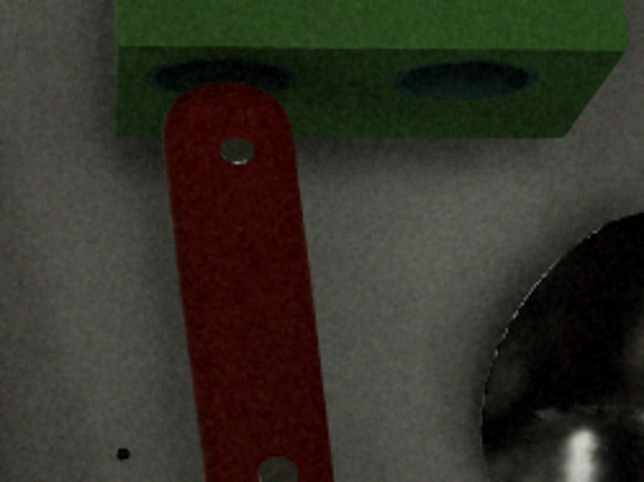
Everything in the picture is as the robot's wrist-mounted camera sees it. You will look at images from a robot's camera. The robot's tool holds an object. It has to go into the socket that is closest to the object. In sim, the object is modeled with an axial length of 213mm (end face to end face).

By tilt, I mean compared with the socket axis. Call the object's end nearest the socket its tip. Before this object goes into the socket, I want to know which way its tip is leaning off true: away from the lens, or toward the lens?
Away from the lens
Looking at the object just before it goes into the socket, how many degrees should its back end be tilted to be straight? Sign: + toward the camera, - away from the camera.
-19°
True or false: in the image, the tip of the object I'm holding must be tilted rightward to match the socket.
True
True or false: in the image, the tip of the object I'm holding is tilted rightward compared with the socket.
False
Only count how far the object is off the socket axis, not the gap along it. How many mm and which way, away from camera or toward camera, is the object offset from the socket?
3.9 mm toward the camera.
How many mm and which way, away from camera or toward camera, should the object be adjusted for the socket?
3.9 mm away from the camera.
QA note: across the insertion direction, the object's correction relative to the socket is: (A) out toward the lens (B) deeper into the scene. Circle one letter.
B
